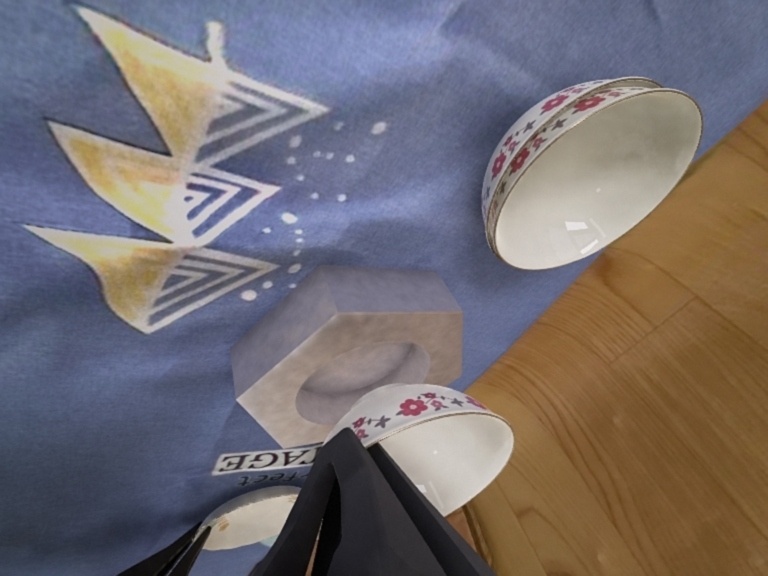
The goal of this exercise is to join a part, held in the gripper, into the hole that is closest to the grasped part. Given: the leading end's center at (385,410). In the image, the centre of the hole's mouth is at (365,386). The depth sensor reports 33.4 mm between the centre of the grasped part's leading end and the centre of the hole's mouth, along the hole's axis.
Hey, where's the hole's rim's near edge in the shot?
(351,349)
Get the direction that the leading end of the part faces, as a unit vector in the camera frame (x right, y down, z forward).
[-0.33, -0.58, 0.74]
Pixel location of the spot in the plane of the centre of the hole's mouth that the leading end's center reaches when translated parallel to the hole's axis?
(363,355)
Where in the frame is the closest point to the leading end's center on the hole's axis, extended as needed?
(385,439)
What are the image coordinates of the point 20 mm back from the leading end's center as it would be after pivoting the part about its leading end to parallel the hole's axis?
(400,450)
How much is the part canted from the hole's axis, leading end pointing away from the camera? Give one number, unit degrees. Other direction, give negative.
8
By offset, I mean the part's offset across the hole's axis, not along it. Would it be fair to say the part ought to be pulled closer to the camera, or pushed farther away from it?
pushed
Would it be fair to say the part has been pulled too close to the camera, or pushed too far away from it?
pulled
